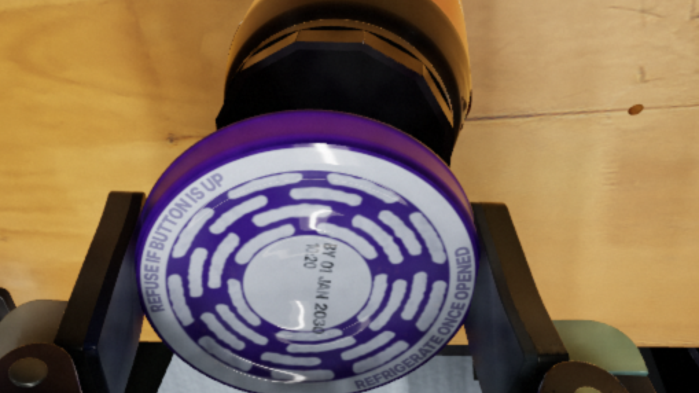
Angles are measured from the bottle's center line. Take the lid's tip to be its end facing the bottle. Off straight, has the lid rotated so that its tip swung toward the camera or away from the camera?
Away from the camera

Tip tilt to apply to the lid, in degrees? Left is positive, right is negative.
-10°

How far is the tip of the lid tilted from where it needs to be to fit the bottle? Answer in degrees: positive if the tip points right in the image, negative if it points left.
-10°

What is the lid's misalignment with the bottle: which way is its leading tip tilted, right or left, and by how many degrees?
Left, 10 degrees
